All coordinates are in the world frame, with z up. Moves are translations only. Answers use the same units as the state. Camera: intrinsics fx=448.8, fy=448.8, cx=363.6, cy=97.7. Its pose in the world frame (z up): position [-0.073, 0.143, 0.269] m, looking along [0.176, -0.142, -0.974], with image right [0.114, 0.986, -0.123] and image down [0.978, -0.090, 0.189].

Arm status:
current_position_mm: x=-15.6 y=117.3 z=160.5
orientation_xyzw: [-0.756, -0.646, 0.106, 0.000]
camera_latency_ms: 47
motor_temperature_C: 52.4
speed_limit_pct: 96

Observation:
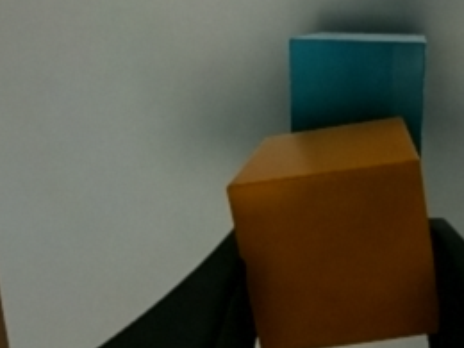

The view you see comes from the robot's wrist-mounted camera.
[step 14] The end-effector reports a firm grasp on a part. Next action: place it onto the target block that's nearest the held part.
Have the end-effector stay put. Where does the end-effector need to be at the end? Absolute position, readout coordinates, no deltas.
x=-15.6 y=117.3 z=160.5
